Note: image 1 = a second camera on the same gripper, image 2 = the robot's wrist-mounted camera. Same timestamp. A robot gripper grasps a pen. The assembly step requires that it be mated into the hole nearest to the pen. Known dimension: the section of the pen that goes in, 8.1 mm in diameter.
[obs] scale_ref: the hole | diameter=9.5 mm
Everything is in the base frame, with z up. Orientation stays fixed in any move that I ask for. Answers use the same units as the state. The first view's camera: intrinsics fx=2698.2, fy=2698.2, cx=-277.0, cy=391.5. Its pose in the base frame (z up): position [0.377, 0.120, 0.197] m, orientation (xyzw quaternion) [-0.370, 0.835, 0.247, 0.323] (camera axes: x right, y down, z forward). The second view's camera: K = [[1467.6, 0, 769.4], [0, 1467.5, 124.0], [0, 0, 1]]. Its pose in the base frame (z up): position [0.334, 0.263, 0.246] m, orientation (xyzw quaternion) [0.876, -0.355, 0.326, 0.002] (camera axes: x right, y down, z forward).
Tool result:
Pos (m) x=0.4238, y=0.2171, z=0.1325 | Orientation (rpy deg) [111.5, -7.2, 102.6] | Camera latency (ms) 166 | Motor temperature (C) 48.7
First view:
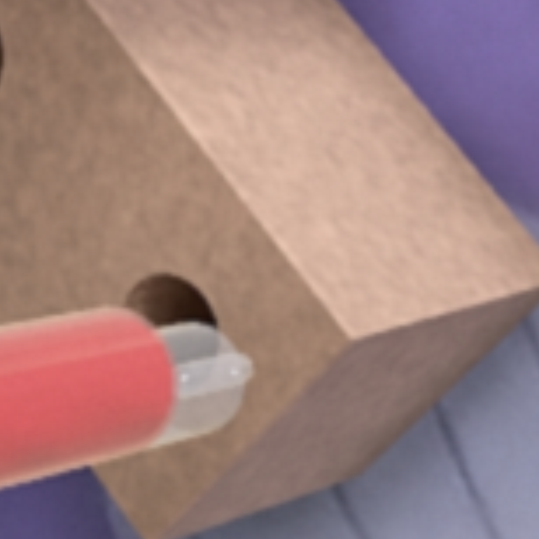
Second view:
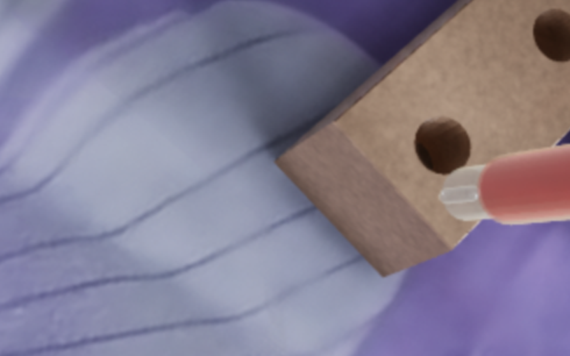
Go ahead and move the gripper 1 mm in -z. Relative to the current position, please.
x=0.0000, y=0.0000, z=-0.0010
